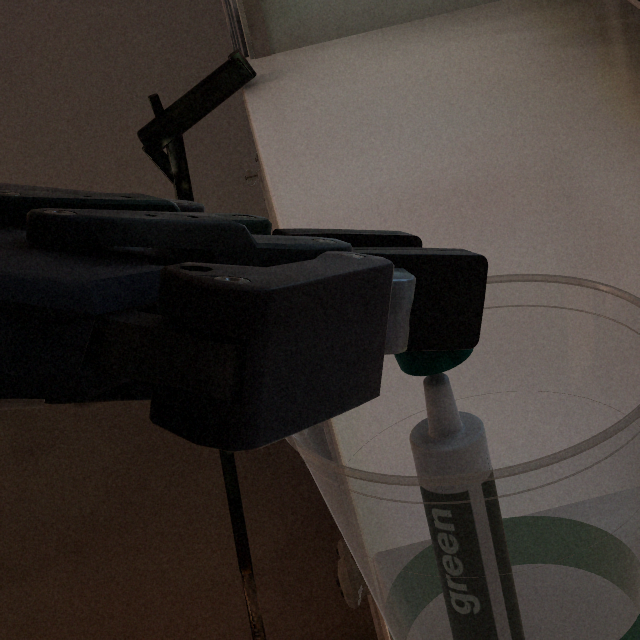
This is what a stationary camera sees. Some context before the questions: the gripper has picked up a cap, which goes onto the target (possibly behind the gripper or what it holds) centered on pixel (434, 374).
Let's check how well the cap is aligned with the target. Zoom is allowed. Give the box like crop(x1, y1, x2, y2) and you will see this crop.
crop(370, 310, 500, 440)
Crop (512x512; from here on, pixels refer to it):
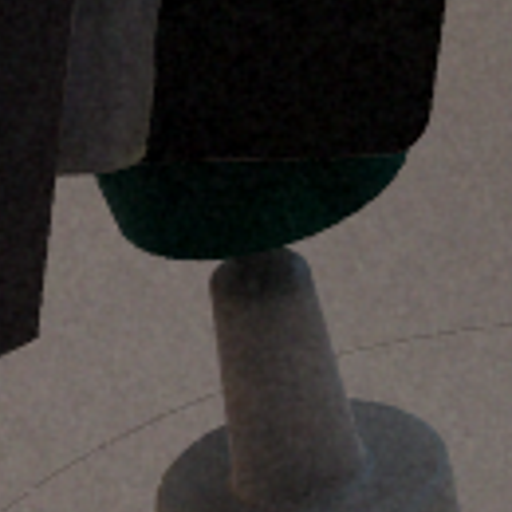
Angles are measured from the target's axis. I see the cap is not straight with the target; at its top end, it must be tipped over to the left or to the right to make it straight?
It must be tipped to the right.
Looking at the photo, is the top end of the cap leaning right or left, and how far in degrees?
Left, 9°
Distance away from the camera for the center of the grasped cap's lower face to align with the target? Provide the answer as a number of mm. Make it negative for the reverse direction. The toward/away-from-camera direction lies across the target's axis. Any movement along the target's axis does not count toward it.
-1.4
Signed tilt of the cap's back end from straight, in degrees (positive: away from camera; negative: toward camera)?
-2°
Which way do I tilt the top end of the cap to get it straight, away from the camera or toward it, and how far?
Away from the camera, 2 degrees
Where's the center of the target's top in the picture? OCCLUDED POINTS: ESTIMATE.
(254, 252)
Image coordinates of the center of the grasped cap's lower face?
(265, 184)
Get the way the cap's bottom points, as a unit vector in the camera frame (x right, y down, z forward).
[0.36, 0.81, 0.46]
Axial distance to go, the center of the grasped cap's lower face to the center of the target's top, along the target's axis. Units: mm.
3.6 mm
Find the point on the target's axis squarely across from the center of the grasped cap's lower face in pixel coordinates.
(244, 199)
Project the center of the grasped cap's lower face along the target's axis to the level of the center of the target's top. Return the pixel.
(275, 236)
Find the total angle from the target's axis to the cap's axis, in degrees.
9°
